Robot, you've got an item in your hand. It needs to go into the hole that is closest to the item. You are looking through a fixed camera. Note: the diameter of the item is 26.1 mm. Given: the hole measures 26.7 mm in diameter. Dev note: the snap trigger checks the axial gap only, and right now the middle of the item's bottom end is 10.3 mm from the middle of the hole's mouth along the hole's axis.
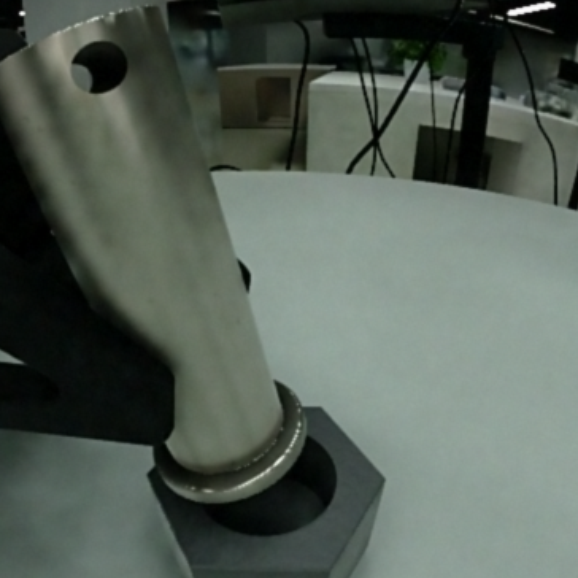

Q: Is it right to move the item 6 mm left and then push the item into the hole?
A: Not yet. That move goes the wrong way. Swing the item's top 12° right, pivoting on its leading end. Move the item 6 mm right. Then guide it straight in.
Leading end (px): x=230, y=439
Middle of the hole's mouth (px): x=264, y=475
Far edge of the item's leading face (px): x=228, y=388
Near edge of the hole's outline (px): x=270, y=535
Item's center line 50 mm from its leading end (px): x=110, y=146
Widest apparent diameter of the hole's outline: 144 px
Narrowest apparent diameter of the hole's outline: 110 px
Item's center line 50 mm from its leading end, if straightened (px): x=205, y=123
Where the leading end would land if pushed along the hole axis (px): x=234, y=479
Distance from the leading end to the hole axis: 6 mm
